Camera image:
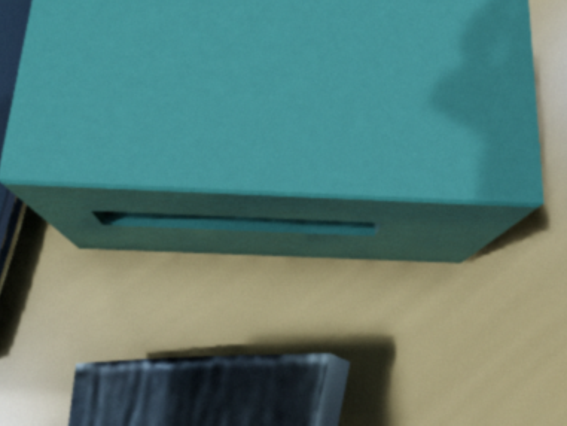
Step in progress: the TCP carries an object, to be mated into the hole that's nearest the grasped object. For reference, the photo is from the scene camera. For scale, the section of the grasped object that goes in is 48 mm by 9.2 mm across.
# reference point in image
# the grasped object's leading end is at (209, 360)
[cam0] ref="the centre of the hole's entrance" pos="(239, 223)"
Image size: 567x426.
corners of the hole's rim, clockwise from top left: (90, 210), (383, 222), (374, 236), (102, 224)
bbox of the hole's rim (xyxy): [90, 210, 383, 236]
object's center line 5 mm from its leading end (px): (205, 392)
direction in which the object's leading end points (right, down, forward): [0.03, -0.88, 0.48]
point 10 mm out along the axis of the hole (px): (235, 280)
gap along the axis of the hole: 23.3 mm
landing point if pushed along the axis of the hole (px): (220, 224)
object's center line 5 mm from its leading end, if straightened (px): (206, 392)
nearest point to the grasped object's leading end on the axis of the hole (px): (229, 361)
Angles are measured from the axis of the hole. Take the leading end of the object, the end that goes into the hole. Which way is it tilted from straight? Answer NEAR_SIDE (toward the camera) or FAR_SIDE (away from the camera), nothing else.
FAR_SIDE
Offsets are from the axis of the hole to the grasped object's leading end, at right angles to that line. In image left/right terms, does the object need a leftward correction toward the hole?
No
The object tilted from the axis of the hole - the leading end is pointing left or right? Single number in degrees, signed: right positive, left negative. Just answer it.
1
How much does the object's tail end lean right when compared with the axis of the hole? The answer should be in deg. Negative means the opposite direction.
-1
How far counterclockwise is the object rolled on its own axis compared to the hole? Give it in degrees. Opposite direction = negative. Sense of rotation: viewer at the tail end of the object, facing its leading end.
27
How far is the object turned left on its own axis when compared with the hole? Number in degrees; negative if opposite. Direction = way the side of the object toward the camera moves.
27
